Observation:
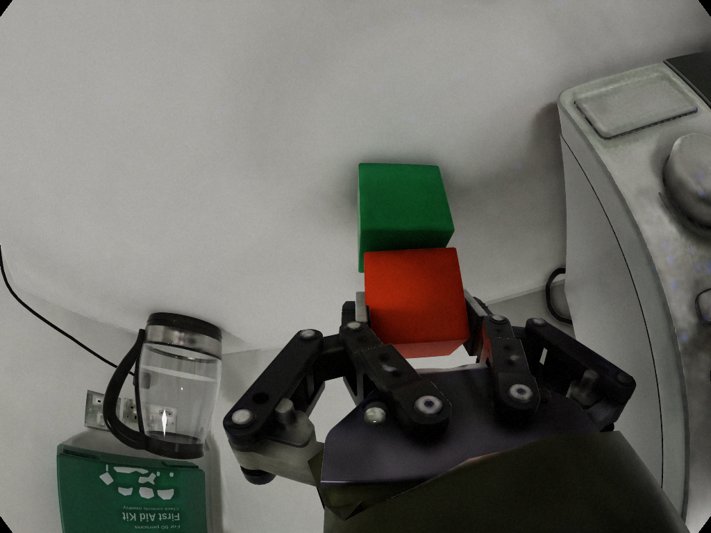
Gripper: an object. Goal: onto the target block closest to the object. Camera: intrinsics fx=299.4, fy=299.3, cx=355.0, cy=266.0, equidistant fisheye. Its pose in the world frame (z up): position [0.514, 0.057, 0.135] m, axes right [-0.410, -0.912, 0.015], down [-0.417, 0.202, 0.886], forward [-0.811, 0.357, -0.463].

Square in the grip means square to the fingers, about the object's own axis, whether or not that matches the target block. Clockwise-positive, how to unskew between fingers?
+4.7°

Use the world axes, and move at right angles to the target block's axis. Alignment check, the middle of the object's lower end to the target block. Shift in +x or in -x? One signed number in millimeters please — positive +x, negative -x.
10.6

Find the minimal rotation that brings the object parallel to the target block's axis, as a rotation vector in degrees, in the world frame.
[1, 1, 0]

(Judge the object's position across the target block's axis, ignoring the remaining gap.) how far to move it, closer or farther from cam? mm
closer, 10.3 mm

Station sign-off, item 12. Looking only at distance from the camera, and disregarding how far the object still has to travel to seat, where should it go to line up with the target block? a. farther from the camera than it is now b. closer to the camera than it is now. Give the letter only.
b

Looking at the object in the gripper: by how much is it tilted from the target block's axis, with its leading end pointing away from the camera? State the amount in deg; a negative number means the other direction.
-1.0

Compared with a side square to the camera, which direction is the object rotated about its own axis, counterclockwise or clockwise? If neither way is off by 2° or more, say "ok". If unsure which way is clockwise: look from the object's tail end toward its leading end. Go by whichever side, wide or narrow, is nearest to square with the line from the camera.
Clockwise

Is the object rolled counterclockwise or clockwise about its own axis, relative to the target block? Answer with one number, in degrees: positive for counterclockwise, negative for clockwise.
6.8

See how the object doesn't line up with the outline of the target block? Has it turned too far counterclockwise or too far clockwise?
counterclockwise

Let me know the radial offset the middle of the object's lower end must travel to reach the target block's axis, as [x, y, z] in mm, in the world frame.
[10.6, 0.1, 0.0]
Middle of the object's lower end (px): [408, 269]
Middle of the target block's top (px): [402, 254]
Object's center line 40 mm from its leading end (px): [413, 334]
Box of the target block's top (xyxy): [357, 229, 456, 273]
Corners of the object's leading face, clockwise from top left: [363, 251], [456, 246], [442, 282], [369, 287]
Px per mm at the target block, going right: 1.7
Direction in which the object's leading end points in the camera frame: [-0.01, -0.89, 0.45]
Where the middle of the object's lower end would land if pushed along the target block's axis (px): [407, 262]
